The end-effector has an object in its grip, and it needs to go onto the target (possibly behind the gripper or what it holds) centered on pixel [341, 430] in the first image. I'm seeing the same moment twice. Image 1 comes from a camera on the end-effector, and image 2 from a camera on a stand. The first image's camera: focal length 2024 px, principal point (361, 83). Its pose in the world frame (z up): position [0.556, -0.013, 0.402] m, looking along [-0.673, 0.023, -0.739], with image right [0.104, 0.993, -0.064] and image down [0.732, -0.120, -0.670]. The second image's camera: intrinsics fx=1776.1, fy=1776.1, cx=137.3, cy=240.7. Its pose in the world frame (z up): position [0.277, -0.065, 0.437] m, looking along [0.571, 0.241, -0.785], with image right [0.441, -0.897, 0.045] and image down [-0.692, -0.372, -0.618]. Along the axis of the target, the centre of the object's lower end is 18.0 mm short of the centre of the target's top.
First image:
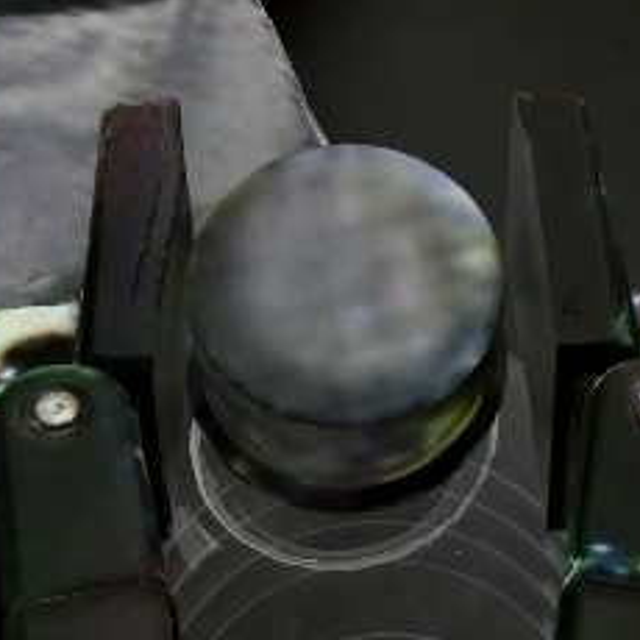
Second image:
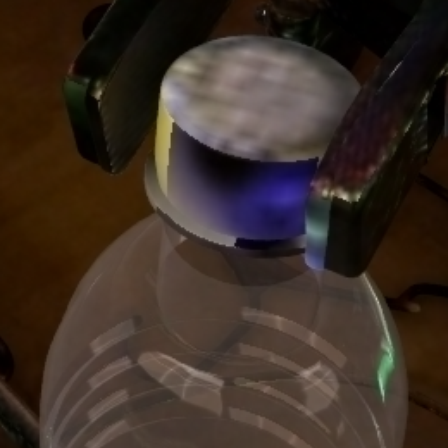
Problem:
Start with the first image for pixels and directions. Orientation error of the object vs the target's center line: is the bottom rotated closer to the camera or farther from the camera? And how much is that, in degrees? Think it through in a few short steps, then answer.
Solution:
If it were straight, the object would be seen about 35° from end-on
It's seen about 25° from end-on
Its top leans 35 - 25 = 10° closer to the camera, so its bottom points farther from the camera
Answer: Farther, 10 deg

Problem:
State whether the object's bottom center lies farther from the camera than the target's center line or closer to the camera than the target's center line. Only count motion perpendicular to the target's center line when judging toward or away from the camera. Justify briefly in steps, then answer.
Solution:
The first image: bottom at (345, 361), target at (341, 430)
The second image: bottom at (251, 188), target at (238, 282)
Let g be the gap along the axis, d the offset away from the first image's camera, and s the offset to the right in the first image
s ≈ 1.3 mm
In the first image it looks 6.6 mm out along the axis: 0.54 g + 0.84 d = 6.6
In the second image it looks 14.0 mm out along the axis: 0.61 g - 0.76 d + 0.23 s = 14.0
Solving: g = 17.9 mm, d = -3.7 mm
Answer: Closer

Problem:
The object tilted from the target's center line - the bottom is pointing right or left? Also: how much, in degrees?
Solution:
Left, 3 deg

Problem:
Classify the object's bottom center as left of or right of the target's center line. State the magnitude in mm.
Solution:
Right, 1.3 mm
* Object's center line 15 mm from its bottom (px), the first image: (343, 292)
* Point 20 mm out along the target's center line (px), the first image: (326, 321)
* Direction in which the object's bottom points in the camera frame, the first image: [0.00, 0.54, 0.84]
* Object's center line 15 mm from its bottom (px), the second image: (263, 108)
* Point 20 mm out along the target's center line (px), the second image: (250, 200)
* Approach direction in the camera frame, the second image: [-0.05, 0.62, 0.78]
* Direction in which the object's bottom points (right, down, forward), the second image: [-0.08, 0.74, 0.67]
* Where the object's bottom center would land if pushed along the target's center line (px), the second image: (240, 262)
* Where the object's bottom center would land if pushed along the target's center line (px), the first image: (357, 458)

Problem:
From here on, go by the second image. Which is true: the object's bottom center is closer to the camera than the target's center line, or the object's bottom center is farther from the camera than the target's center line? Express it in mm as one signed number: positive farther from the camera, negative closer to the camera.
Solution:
3.9
